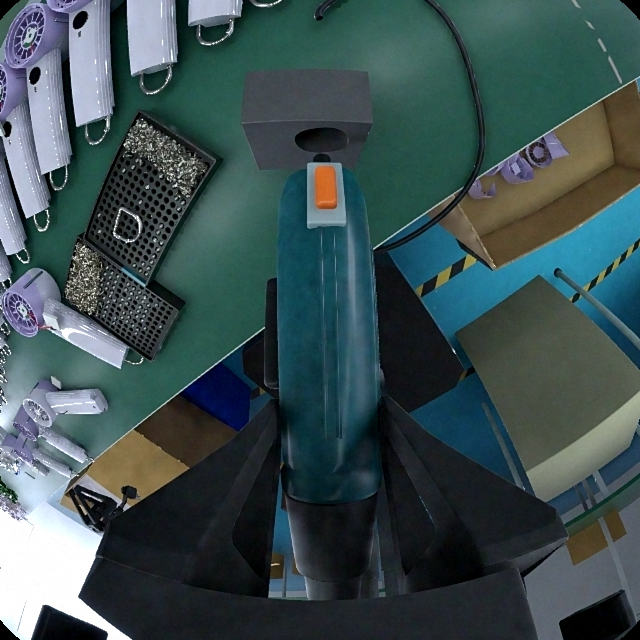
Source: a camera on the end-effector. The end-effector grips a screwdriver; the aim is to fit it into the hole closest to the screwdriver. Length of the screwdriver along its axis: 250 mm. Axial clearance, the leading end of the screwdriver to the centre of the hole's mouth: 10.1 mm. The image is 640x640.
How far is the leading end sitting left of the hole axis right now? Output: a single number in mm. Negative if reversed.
+0.4

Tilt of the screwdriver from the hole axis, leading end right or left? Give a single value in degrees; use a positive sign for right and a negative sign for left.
-1

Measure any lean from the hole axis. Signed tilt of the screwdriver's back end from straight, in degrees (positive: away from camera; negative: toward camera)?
-20°

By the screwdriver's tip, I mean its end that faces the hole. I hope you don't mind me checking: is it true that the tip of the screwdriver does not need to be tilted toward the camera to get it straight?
No

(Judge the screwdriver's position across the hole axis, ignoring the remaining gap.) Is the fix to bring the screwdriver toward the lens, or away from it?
Toward the lens, 1.7 mm.

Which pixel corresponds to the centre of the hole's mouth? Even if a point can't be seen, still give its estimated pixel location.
[322, 140]

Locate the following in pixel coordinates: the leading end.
[321, 159]

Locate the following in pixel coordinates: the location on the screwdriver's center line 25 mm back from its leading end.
[323, 195]

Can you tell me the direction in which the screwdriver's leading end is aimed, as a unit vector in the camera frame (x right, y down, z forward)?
[-0.02, -0.96, 0.27]

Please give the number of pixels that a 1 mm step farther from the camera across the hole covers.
0.9

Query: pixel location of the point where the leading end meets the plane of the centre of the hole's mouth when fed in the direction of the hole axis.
[321, 142]

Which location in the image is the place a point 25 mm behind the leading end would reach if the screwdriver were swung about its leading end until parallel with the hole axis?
[322, 204]
